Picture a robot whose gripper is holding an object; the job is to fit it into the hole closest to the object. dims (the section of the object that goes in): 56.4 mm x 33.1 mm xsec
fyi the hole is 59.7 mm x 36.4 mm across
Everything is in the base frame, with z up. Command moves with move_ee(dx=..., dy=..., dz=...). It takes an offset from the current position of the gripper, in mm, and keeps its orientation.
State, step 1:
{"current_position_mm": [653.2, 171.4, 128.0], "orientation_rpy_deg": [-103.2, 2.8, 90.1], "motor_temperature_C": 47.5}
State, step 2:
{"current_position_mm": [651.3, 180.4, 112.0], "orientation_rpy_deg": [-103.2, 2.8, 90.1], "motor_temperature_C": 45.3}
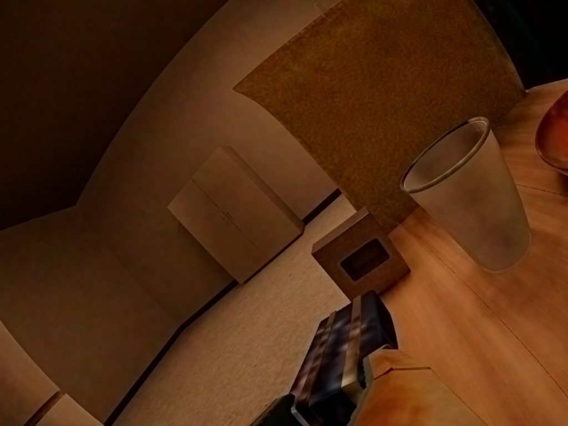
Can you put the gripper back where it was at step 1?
move_ee(dx=1.9, dy=-9.0, dz=16.0)

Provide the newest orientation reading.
[-103.2, 2.8, 90.1]
